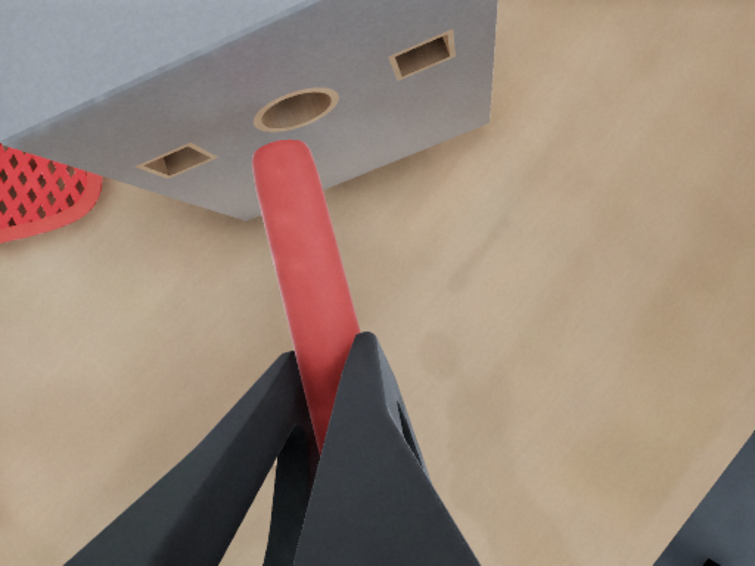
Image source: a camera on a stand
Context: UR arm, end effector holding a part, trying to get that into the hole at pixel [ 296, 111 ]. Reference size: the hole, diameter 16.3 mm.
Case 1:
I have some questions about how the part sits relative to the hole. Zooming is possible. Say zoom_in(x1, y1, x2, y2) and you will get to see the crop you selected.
zoom_in(120, 0, 520, 400)
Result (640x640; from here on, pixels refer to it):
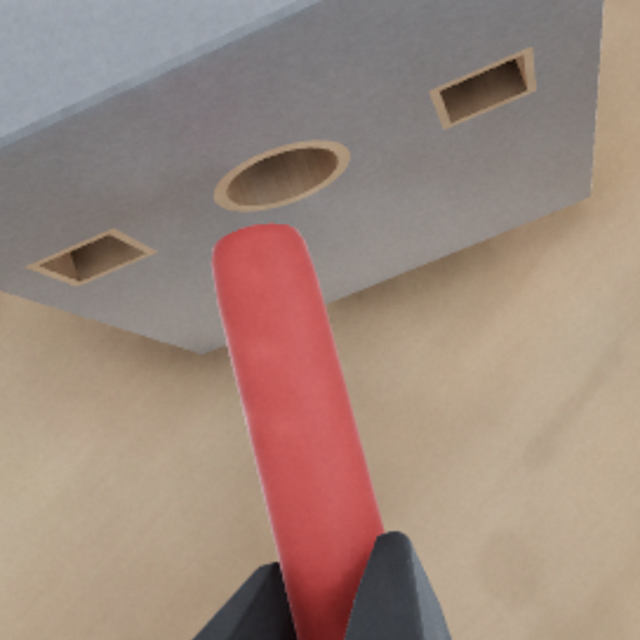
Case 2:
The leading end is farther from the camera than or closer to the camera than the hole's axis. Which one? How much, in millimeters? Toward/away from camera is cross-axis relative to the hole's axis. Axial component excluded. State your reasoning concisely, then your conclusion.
Leading end at (255, 239), hole at (282, 177)
Gap along the axis ≈ 10.4 mm
Pushed straight in, it lands at (229, 165)
Its miss has a component of 28.8 px closer to the camera
Scale that way ≈ 3.05 px/mm
Offset = 28.8 / 3.05 = 9.4 mm
Final answer: 9.4 mm closer
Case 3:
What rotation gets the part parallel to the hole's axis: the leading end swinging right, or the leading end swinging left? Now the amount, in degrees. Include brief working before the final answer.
Leading end at (255, 239)
30 mm back along its center line: (312, 465)
If it were straight, that would be at (332, 459)
The difference has a component of 20.8 px left
At about 7.97 px/mm, that's 20.8 / 7.97 = 2.6 mm
Its tail end leans asin(2.6 / 30) = 5° that way, so its leading end points right
Final answer: 5° left
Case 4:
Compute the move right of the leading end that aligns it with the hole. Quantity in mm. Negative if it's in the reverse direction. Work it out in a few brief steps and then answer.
Leading end at (255, 239), hole at (282, 177)
Gap along the axis ≈ 10.4 mm
Pushed straight in, it lands at (229, 165)
Its miss has a component of 46.4 px left
Scale that way ≈ 7.45 px/mm
Offset = 46.4 / 7.45 = 6.2 mm
Final answer: 6.2
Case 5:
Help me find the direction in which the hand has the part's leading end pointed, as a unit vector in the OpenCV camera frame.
[-0.25, -0.96, 0.09]
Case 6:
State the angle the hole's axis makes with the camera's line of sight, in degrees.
68
